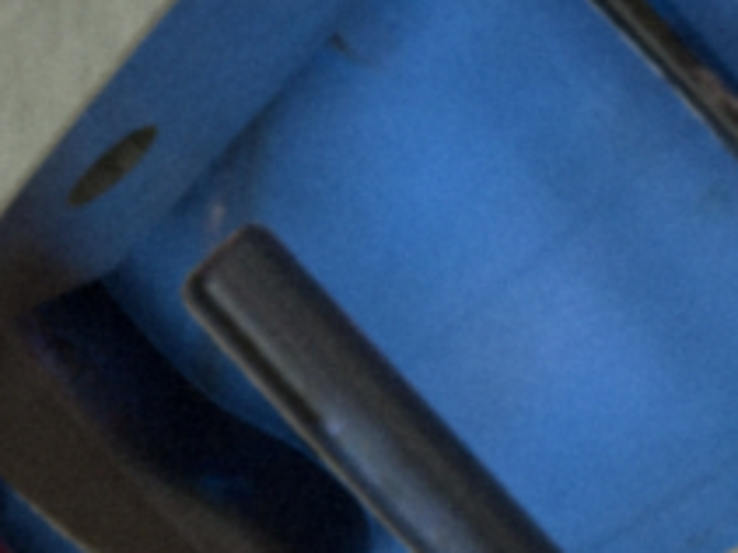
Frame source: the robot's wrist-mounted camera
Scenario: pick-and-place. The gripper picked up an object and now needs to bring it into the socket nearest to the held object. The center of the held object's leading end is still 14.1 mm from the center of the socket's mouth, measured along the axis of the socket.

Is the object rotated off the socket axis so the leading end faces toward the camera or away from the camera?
Toward
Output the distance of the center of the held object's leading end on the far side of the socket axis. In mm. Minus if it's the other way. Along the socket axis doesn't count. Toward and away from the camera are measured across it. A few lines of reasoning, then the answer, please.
Leading end at (214, 249), socket at (113, 166)
Gap along the axis ≈ 14.1 mm
Pushed straight in, it lands at (115, 137)
Its miss has a component of 20.1 px toward the camera
Scale that way ≈ 2.67 px/mm
Offset = 20.1 / 2.67 = 7.5 mm
Answer: -7.5
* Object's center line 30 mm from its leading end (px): (429, 488)
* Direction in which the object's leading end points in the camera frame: [-0.66, -0.74, -0.14]
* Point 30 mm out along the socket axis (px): (314, 393)
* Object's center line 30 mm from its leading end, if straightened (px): (435, 495)
